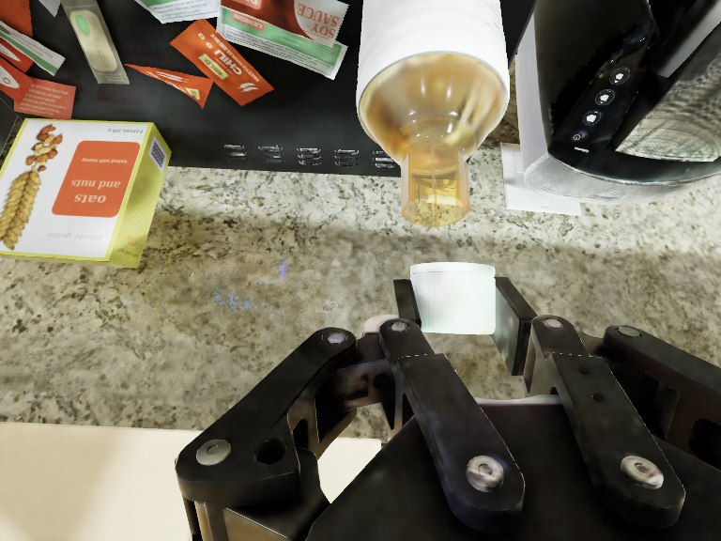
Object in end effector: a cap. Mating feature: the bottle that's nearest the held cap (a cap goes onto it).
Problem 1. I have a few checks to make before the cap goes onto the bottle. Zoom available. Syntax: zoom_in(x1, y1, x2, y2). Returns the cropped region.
zoom_in(350, 180, 570, 400)
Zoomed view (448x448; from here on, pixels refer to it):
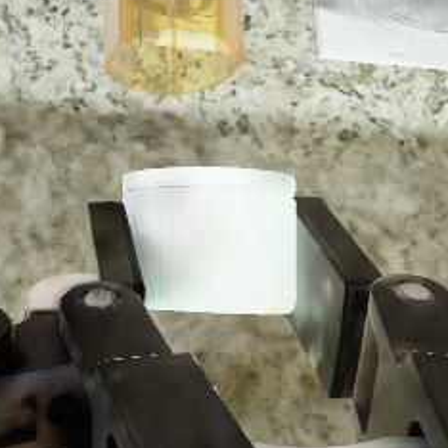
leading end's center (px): [206, 177]
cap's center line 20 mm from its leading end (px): [205, 284]
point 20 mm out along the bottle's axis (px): [175, 158]
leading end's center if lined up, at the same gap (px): [176, 162]
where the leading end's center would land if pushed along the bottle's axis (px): [202, 81]
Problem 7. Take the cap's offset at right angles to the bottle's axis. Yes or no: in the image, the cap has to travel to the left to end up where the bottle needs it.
Yes
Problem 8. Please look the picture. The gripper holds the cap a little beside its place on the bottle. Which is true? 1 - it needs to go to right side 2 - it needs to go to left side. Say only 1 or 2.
2
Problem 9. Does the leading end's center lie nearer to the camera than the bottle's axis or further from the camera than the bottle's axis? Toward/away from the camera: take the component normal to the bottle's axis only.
further
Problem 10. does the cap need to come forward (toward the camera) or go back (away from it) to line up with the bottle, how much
forward, 8 mm
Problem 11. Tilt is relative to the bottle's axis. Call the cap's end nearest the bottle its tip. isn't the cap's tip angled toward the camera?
yes
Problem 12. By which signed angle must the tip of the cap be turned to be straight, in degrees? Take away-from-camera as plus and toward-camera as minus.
+16°
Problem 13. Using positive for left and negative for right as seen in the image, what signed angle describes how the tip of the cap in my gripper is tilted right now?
-3°
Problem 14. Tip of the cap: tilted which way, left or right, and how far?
3° to the right
